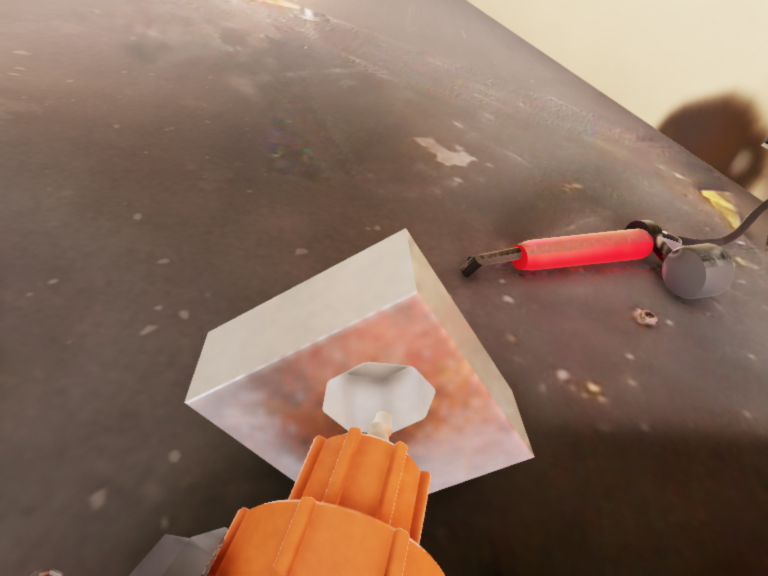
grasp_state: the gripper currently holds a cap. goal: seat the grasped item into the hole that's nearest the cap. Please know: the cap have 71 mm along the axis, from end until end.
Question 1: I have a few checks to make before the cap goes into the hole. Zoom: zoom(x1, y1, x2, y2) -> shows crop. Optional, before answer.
zoom(150, 196, 530, 576)
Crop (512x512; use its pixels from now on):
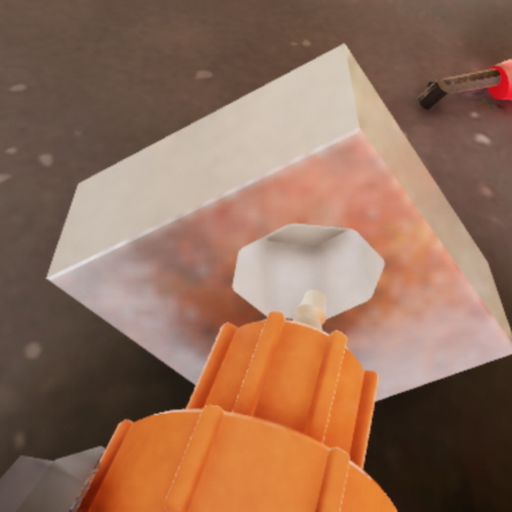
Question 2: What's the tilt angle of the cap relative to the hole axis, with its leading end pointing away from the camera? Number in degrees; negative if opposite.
+3
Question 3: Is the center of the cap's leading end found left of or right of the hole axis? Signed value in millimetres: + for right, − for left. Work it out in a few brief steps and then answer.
Leading end at (315, 297), hole at (308, 275)
Gap along the axis ≈ 7.5 mm
Pushed straight in, it lands at (314, 275)
Its miss has a component of 6.3 px right
Scale that way ≈ 3.59 px/mm
Offset = 6.3 / 3.59 = 1.8 mm
Final answer: +1.8
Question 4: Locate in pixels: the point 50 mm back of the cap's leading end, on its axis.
(259, 484)
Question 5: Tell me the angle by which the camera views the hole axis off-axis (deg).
52 deg
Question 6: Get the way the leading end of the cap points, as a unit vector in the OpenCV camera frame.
[0.23, -0.56, 0.79]
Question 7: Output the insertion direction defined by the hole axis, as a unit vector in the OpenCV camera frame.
[-0.06, -0.62, 0.78]
